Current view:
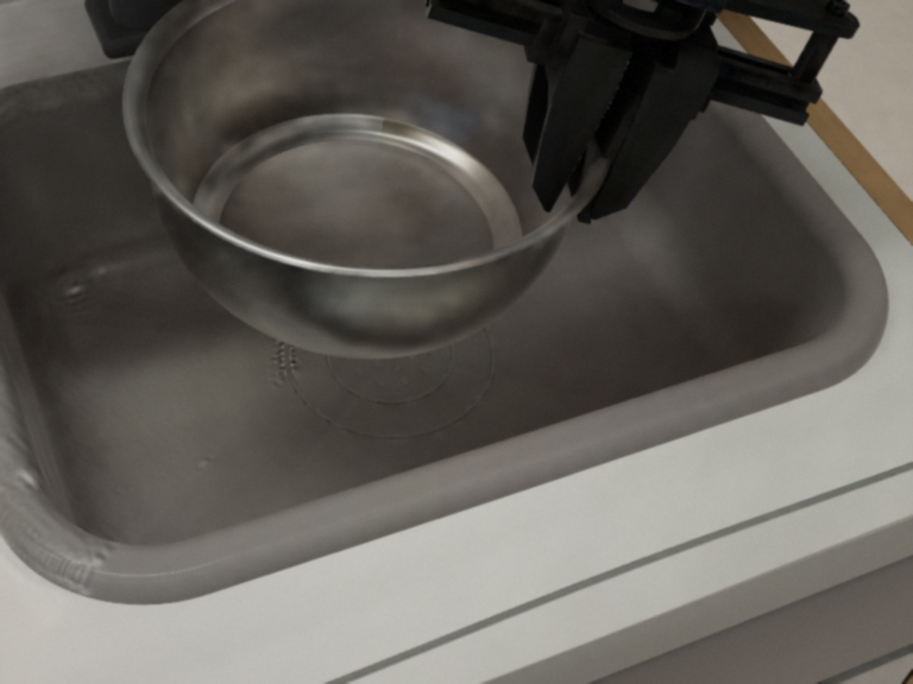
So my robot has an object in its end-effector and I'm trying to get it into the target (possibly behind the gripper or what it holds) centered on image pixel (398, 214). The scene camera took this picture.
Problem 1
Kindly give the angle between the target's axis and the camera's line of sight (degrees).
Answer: 44.7°
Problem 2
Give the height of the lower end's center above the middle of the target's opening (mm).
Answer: 3.5 mm
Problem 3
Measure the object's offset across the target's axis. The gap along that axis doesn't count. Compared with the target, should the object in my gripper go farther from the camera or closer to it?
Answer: It should go farther from the camera.
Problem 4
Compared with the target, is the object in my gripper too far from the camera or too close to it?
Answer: It's too close to the camera.
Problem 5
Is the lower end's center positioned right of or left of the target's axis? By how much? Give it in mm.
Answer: Left, 10.7 mm
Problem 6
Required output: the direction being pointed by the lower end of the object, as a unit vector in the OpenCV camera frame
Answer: [-0.14, 0.62, 0.77]
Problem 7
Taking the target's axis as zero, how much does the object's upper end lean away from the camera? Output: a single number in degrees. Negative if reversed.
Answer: -0.7
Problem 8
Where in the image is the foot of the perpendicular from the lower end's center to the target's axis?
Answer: [398, 205]
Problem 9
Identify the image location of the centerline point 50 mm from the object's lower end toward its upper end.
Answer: [375, 98]
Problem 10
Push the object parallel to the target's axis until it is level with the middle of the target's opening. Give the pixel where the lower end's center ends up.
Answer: [358, 247]
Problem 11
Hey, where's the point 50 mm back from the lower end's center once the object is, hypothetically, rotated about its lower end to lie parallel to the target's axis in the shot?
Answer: [361, 95]
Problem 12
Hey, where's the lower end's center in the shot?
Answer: [358, 238]
